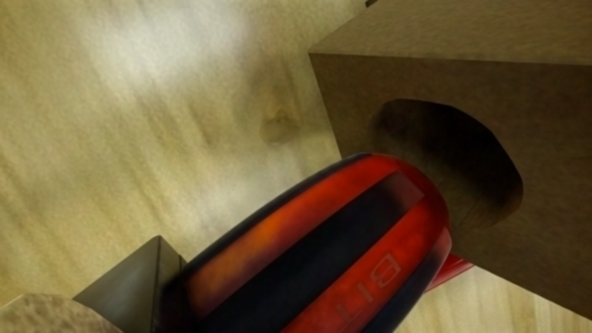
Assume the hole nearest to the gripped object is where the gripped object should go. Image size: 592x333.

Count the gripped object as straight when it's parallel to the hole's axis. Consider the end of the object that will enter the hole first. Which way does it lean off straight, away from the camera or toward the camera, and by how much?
Toward the camera, 12°
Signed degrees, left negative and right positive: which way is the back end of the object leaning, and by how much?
-7°
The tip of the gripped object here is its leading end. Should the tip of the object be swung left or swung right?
It should be swung left.
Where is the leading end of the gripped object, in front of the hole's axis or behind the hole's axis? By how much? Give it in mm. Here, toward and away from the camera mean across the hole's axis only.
behind, 0.2 mm
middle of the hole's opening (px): [431, 168]
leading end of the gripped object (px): [416, 185]
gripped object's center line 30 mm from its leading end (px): [295, 291]
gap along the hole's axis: 5.2 mm
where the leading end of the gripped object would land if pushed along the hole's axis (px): [431, 168]
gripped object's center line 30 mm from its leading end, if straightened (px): [310, 307]
